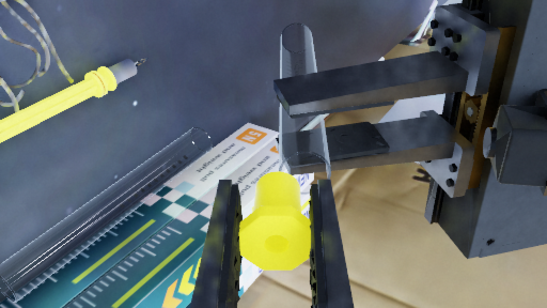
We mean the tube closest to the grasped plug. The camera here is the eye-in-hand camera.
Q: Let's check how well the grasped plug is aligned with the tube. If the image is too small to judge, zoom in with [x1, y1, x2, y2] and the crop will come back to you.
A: [190, 120, 370, 300]
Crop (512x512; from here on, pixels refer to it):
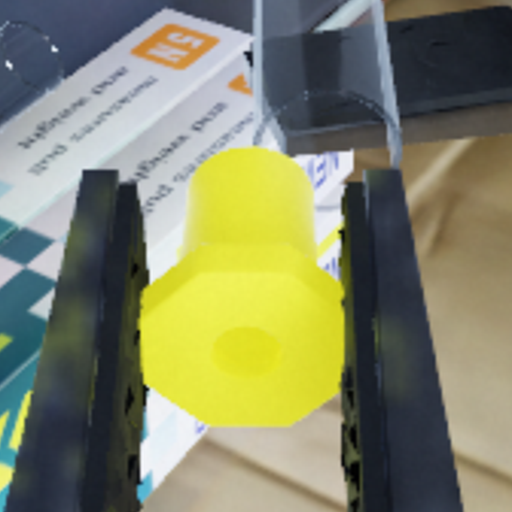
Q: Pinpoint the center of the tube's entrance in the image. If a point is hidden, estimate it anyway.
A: [327, 152]
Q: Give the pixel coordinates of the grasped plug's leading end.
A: [250, 195]
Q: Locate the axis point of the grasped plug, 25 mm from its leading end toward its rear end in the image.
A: [246, 332]
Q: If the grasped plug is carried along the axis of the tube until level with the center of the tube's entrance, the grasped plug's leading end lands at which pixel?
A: [250, 180]
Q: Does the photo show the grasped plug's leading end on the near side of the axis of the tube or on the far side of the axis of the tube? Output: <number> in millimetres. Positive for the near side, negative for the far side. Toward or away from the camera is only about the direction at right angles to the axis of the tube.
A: -4.1
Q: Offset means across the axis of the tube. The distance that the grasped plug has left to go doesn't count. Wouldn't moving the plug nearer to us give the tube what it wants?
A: Yes
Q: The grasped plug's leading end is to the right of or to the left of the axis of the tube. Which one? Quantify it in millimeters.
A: Left, 9.8 mm
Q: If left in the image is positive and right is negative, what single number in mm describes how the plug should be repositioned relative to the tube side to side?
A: -9.8 mm
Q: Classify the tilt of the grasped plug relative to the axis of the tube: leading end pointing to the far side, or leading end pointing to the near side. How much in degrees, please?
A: Near side, 1 degree
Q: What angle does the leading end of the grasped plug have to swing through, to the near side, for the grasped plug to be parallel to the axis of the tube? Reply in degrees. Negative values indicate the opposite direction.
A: -1
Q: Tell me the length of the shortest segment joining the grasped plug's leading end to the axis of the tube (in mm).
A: 10.6 mm
